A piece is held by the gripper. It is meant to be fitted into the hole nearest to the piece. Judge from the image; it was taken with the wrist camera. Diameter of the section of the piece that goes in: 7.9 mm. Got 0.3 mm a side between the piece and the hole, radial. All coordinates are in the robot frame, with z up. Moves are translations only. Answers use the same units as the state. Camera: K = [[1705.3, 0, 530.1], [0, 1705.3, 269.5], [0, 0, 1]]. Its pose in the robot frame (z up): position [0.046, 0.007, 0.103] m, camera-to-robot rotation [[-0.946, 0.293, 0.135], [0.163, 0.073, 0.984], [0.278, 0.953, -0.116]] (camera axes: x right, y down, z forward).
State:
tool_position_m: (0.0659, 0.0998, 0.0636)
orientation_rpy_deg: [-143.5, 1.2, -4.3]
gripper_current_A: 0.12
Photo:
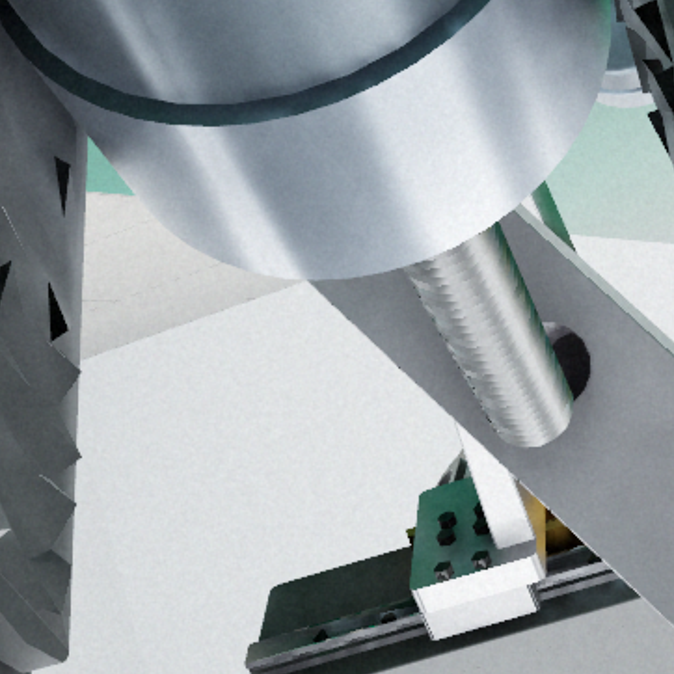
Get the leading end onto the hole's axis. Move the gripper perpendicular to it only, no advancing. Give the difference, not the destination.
(-0.0009, 0.0000, -0.0038)
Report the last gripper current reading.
0.12 A
